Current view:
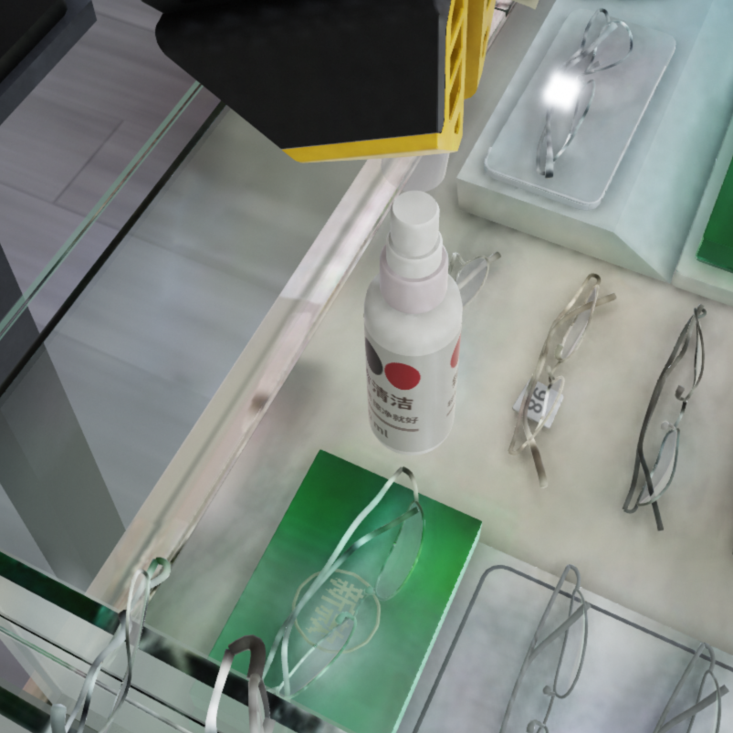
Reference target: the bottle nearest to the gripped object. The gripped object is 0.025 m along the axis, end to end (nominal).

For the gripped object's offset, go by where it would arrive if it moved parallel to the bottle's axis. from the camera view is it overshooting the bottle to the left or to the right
to the left

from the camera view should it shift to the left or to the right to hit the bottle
to the right

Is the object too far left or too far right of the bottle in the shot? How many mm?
Left, 1 mm

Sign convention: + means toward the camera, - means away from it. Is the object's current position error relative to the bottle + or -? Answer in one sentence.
The error is -.

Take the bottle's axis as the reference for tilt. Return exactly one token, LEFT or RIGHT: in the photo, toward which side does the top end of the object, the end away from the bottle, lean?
RIGHT

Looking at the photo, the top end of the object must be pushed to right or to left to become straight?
left
